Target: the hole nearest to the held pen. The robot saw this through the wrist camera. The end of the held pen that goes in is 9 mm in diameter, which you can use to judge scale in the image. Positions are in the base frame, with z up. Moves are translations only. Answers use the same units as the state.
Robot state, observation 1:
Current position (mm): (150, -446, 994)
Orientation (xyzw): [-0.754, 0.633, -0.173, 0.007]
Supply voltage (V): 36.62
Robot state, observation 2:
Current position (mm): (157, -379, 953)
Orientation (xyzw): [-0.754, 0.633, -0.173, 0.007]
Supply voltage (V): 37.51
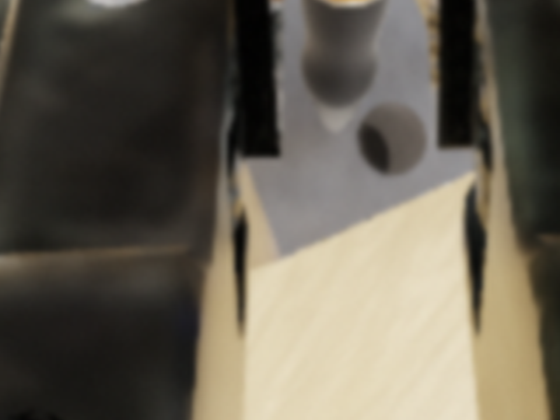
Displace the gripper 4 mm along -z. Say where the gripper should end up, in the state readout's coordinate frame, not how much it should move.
(157, -379, 949)
